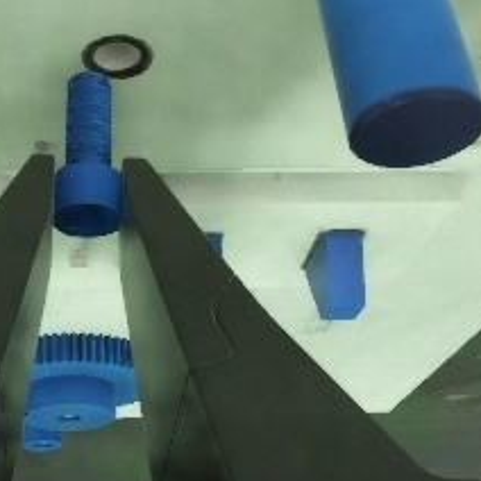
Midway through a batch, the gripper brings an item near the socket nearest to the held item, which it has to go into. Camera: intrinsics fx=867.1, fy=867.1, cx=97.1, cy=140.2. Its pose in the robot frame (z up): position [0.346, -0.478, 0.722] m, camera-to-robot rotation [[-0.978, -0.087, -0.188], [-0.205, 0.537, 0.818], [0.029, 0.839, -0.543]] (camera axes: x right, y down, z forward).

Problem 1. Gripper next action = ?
Tilt the item's tail end 2° right, pivoting on its leading end. Move the item 5.2 mm right and 3.9 mm to the near side. Then slide it straight in.
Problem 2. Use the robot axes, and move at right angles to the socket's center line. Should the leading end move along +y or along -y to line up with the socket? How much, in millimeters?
5.0 mm -y
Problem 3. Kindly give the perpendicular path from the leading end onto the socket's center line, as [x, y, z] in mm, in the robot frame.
[-4.1, -5.0, 0.0]
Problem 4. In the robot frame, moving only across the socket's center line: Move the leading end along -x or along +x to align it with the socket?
-x
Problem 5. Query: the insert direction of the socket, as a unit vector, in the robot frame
[0.00, 0.00, -1.00]
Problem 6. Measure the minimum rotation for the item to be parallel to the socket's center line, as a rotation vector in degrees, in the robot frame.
[0, -2, 0]
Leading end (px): (89, 84)
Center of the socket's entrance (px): (117, 58)
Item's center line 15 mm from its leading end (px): (88, 155)
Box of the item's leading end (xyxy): [67, 71, 111, 97]
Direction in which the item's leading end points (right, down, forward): [0.01, -0.84, 0.55]
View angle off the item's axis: 53°
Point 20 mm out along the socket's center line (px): (122, 153)
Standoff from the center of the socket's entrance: 2.7 mm
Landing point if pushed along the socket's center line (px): (88, 72)
